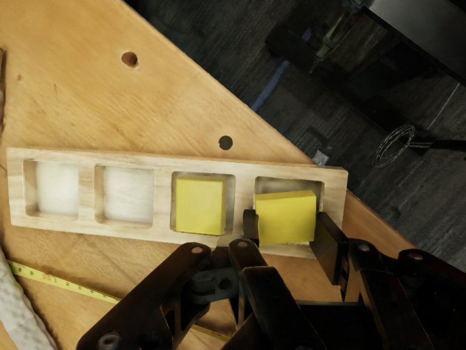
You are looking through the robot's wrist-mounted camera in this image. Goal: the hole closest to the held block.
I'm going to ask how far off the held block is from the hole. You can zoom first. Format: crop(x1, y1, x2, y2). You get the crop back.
crop(190, 170, 320, 300)
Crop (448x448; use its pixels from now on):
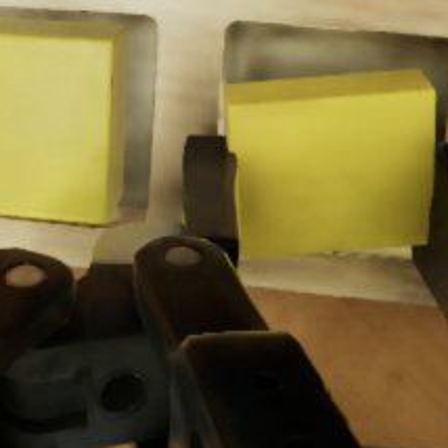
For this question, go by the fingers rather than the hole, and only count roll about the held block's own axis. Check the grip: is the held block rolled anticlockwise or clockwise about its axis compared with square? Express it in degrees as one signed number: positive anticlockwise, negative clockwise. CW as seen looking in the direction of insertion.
7
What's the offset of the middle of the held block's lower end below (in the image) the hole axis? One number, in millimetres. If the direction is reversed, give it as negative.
0.5
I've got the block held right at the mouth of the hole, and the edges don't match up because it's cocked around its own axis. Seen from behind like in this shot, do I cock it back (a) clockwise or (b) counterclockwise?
a
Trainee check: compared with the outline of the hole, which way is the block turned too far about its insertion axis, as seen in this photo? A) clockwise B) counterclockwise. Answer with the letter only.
B
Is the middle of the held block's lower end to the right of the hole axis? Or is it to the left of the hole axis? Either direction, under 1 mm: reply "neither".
Left
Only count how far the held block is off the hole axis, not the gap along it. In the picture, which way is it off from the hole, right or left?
left
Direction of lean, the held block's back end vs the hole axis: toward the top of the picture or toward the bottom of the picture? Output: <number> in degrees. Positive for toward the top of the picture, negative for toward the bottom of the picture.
-8
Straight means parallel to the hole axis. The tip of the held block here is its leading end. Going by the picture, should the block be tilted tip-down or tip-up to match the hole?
tip-down
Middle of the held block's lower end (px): (321, 150)
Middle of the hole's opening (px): (334, 142)
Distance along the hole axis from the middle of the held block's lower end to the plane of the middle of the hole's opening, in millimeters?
Unclear when looking along the axis: roughly 0 to 14 mm. A look from the side would settle it.
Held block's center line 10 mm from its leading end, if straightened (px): (322, 167)
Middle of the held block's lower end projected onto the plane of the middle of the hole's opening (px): (321, 144)
